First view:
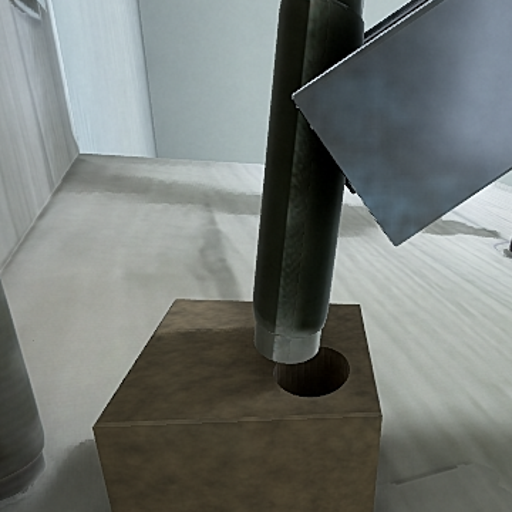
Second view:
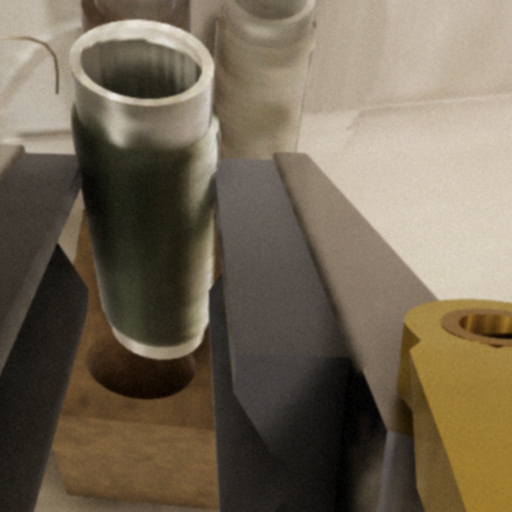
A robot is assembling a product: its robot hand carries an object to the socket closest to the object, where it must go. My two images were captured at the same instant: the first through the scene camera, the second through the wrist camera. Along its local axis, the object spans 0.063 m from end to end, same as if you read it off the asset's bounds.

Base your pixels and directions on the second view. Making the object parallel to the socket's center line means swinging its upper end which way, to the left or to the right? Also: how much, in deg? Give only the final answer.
1° right
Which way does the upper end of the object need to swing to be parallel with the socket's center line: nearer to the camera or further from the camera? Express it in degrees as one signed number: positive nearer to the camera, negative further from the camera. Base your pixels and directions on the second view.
-6
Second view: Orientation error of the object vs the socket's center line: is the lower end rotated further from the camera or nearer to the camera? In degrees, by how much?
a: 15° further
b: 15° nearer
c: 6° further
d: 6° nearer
c
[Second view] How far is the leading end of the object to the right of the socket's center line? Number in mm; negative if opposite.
3.2
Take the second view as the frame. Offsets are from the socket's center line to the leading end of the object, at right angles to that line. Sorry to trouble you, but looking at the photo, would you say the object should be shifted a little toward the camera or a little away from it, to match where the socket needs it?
toward
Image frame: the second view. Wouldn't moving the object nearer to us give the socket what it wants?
Yes
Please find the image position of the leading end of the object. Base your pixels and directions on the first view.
(287, 343)
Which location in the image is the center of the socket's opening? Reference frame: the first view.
(312, 369)
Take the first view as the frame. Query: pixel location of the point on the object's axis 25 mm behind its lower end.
(303, 210)
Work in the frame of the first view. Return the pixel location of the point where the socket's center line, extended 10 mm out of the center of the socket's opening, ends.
(313, 321)
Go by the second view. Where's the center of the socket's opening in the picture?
(141, 362)
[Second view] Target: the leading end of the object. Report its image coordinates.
(158, 326)
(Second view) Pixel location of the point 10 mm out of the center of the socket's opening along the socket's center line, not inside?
(138, 330)
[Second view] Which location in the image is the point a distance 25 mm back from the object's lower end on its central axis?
(153, 248)
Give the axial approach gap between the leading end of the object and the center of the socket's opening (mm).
4.2
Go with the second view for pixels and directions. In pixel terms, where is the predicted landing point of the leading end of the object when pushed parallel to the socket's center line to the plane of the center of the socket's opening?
(158, 340)
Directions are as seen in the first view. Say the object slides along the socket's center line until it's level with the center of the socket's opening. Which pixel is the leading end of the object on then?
(287, 363)
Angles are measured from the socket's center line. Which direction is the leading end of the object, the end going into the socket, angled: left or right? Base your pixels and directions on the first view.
left
